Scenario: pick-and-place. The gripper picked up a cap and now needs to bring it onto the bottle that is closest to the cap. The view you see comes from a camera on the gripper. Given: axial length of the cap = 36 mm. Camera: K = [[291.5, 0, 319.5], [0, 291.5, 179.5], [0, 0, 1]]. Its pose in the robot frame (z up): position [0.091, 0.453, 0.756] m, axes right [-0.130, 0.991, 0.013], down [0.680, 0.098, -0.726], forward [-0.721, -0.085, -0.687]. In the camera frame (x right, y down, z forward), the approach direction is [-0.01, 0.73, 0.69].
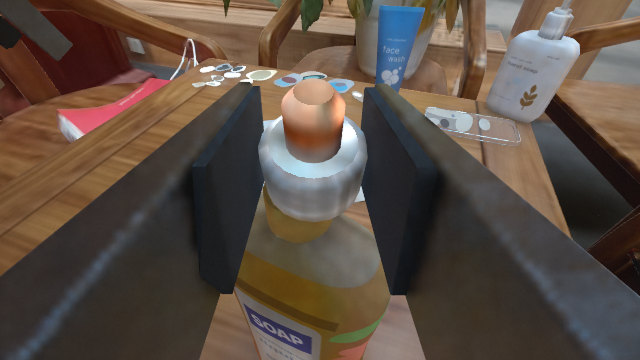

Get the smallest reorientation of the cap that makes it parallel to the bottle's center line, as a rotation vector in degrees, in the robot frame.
[2, -13, 0]
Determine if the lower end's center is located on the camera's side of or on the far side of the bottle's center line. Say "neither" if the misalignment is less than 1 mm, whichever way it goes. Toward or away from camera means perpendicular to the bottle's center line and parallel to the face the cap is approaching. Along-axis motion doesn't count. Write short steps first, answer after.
Lower end at (313, 179), bottle at (298, 187)
Gap along the axis ≈ 5.9 mm
Pushed straight on, it lands at (313, 191)
Its miss has a component of 4.8 px towards the camera
Scale that way ≈ 2.05 px/mm
Offset = 4.8 / 2.05 = 2.3 mm
=> camera's side
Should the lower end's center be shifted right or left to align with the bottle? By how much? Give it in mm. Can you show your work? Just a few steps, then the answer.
Lower end at (313, 179), bottle at (298, 187)
Gap along the axis ≈ 5.9 mm
Pushed straight on, it lands at (313, 191)
Its miss has a component of 14.5 px right
Scale that way ≈ 2.88 px/mm
Offset = 14.5 / 2.88 = 5.0 mm
=> left, 5.0 mm
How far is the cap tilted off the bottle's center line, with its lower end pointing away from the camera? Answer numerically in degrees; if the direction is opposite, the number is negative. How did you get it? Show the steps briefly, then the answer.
Lower end at (313, 179)
30 mm back along its center line: (313, 111)
If it were straight, that would be at (313, 95)
The difference has a component of 13.1 px towards the camera
At about 1.97 px/mm, that's 13.1 / 1.97 = 6.6 mm
Its rear end leans asin(6.6 / 30) = 13° that way, so its lower end points away from the camera
=> +13
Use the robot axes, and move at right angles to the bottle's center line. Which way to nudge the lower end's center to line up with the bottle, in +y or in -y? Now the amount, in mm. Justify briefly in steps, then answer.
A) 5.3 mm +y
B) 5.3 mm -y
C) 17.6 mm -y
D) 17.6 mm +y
Move right ≈ -5.0 mm, along [-0.18, 0.98, 0.00]
Move away from the camera ≈ 2.3 mm, along [-0.98, -0.18, 0.00]
y: -5.0 × 0.98 + 2.3 × -0.18 = -5.3 mm
=> B
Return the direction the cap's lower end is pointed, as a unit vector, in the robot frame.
[-0.22, -0.03, -0.98]
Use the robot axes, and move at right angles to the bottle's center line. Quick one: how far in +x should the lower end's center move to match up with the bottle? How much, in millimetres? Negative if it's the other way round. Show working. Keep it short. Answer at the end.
Move right ≈ -5.0 mm, along [-0.18, 0.98, 0.00]
Move away from the camera ≈ 2.3 mm, along [-0.98, -0.18, 0.00]
x: -5.0 × -0.18 + 2.3 × -0.98 = -1.4 mm
=> -1.4
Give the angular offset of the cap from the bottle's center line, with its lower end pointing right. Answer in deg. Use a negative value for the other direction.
0
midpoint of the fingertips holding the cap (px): (313, 130)
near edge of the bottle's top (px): (298, 215)
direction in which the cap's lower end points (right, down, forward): [-0.02, 0.56, 0.83]
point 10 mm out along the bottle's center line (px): (297, 165)
